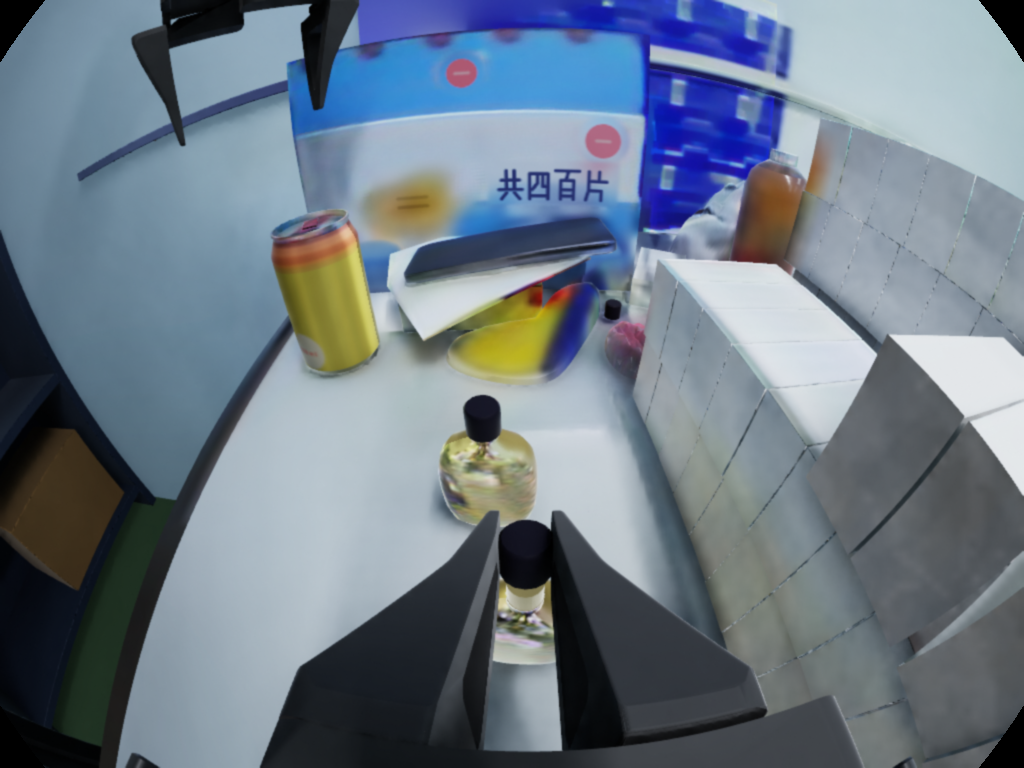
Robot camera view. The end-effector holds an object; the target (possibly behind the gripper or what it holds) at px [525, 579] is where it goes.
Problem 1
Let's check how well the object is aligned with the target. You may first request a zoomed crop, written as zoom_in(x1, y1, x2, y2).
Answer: zoom_in(470, 520, 580, 630)
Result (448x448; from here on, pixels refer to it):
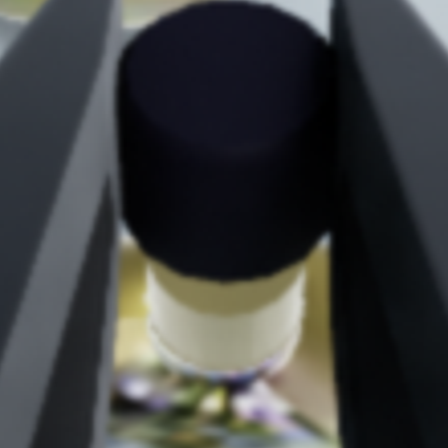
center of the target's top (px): (226, 242)
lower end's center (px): (227, 200)
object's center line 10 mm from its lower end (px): (229, 109)
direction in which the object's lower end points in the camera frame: [0.01, 0.89, 0.45]
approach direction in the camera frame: [0.02, 0.77, 0.64]
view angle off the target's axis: 23°
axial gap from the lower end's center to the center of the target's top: 3.2 mm
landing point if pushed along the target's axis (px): (227, 219)
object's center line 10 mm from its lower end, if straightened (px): (228, 137)
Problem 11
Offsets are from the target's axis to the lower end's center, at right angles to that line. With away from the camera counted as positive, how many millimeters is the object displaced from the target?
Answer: 1.9 mm
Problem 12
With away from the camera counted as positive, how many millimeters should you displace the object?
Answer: -1.9 mm
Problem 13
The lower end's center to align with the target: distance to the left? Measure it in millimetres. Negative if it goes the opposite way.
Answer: 0.0
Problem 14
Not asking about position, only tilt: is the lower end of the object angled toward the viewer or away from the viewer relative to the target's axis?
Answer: toward
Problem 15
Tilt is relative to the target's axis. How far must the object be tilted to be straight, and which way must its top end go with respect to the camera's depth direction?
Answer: 13 degrees, top end toward the camera
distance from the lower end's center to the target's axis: 1.9 mm
